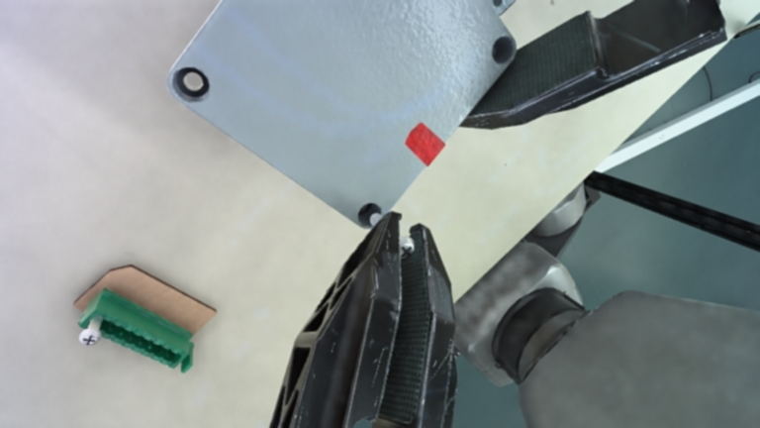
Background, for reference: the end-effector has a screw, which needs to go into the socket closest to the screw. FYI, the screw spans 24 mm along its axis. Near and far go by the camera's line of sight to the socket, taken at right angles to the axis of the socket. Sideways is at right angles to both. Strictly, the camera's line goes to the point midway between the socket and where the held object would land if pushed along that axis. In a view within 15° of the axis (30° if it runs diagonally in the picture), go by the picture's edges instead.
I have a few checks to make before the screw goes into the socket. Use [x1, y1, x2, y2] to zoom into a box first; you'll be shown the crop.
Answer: [320, 170, 420, 270]
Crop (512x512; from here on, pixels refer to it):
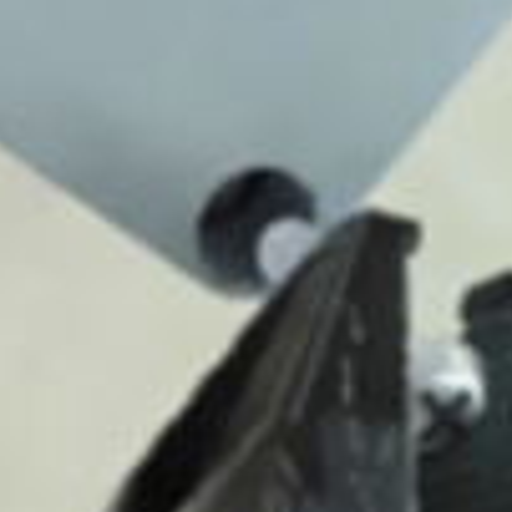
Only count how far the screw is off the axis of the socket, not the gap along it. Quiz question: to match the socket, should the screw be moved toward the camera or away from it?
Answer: Toward it
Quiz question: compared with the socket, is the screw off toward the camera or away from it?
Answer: Away from it
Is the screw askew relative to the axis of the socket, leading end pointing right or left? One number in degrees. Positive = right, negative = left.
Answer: 1
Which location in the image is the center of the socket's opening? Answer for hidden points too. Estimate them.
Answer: (257, 227)
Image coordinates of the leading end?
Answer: (283, 244)
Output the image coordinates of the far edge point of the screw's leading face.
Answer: (302, 264)
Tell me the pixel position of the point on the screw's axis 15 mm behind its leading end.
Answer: (377, 344)
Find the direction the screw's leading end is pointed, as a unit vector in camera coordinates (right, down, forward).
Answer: [-0.38, -0.38, 0.84]
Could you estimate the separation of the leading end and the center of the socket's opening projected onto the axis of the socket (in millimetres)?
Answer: 1.0
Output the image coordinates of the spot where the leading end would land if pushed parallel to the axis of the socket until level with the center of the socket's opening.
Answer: (277, 238)
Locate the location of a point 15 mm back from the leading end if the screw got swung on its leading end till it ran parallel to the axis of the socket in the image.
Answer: (379, 342)
